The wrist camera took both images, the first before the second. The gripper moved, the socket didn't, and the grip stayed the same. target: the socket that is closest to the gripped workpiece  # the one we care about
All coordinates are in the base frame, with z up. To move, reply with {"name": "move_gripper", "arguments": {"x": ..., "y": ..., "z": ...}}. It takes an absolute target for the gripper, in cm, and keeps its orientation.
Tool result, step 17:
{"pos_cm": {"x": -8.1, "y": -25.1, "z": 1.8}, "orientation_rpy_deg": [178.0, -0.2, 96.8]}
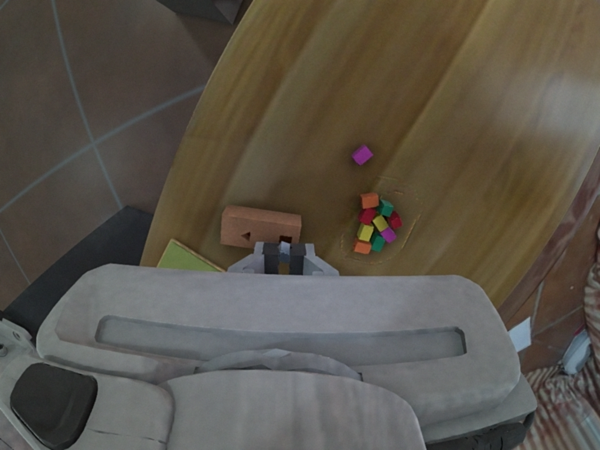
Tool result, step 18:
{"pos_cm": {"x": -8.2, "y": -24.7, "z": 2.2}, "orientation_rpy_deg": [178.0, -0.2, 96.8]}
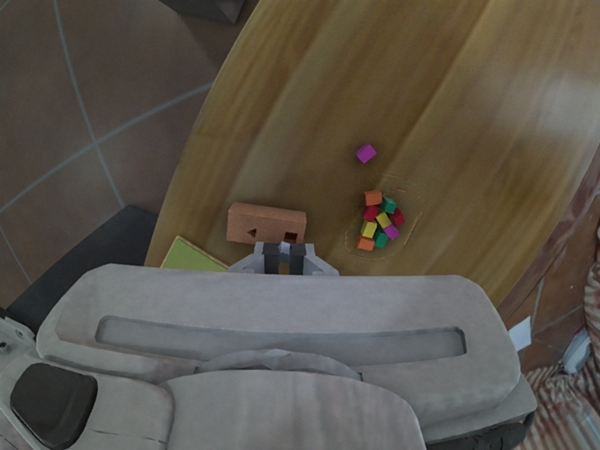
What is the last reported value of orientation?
[178.0, -0.2, 96.8]
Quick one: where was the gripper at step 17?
{"x": -8.1, "y": -25.1, "z": 1.8}
